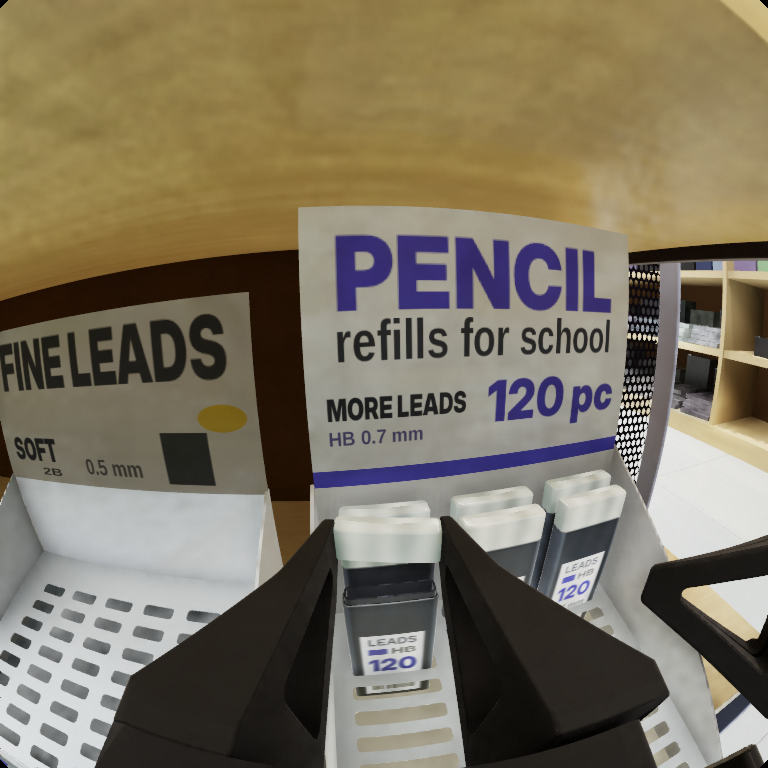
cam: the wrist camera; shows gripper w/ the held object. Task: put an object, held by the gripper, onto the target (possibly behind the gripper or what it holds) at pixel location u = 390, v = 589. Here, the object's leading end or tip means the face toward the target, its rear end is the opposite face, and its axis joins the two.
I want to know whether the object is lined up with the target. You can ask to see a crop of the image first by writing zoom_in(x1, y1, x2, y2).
zoom_in(310, 460, 490, 640)
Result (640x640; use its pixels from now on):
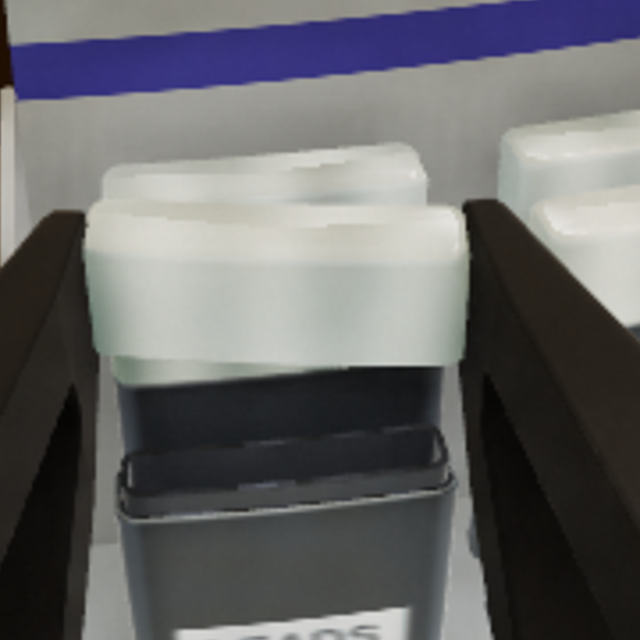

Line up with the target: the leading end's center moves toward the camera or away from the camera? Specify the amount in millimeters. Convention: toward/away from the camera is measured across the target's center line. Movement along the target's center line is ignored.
away, 0.1 mm

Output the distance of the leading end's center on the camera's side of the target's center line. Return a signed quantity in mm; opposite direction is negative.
0.1

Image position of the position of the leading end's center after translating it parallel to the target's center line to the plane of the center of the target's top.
[279, 462]

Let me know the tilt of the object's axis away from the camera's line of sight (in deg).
49°

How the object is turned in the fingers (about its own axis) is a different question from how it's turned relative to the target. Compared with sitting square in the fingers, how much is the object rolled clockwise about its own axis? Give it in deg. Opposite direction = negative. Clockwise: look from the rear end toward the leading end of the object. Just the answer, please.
6

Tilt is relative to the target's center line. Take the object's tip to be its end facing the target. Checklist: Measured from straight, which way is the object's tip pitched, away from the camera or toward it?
The tip is pitched 2° away from the camera.

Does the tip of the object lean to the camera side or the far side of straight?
It leans to the far side, by 2°.

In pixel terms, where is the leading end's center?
[277, 336]

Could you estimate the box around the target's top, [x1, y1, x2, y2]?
[121, 423, 445, 497]

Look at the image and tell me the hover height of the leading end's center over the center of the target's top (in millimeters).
15.9 mm

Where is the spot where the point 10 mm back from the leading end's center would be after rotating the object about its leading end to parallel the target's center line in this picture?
[275, 244]

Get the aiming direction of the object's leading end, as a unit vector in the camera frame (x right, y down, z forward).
[0.03, 0.97, 0.25]

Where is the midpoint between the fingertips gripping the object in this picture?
[275, 260]

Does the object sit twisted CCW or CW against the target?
It sits twisted 12° CW.

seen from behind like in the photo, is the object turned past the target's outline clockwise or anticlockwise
clockwise

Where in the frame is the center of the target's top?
[285, 462]

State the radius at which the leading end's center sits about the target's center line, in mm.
0.6 mm
